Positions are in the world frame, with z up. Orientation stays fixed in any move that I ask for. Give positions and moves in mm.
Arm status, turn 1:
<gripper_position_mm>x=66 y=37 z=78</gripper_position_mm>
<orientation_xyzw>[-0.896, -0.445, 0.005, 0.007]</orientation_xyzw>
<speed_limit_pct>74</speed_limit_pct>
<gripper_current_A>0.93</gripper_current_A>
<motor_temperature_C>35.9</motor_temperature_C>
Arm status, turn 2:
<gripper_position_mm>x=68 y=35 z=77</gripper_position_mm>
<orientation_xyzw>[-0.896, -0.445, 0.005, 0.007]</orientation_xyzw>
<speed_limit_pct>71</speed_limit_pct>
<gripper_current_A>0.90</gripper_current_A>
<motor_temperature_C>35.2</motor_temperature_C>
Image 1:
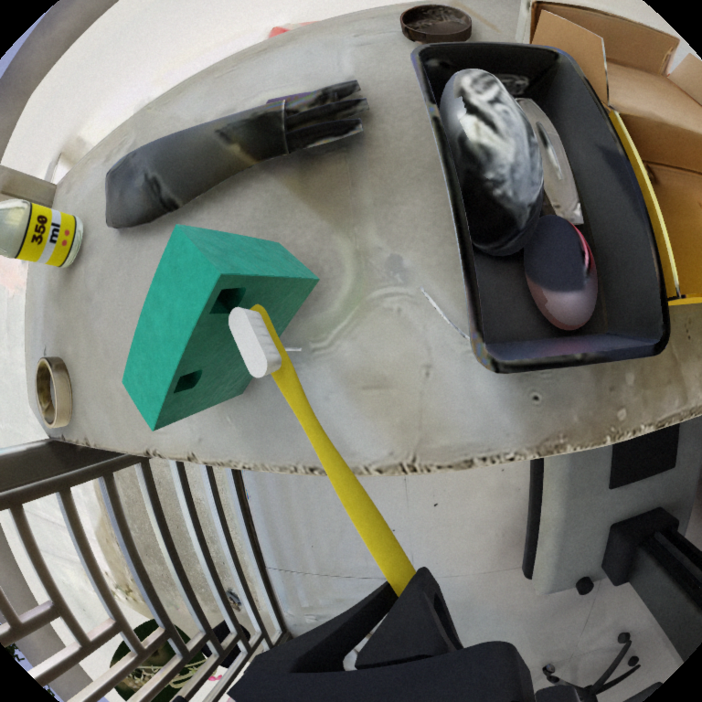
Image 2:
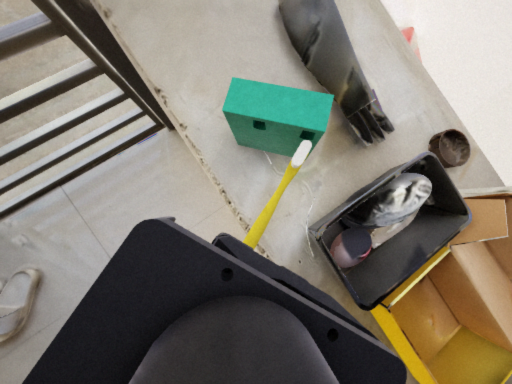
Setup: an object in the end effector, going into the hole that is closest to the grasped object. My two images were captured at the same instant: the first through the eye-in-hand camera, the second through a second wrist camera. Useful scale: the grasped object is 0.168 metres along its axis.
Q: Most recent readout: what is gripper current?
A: 0.90 A
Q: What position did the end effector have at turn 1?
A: x=66 y=37 z=78
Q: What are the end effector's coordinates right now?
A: x=68 y=35 z=77
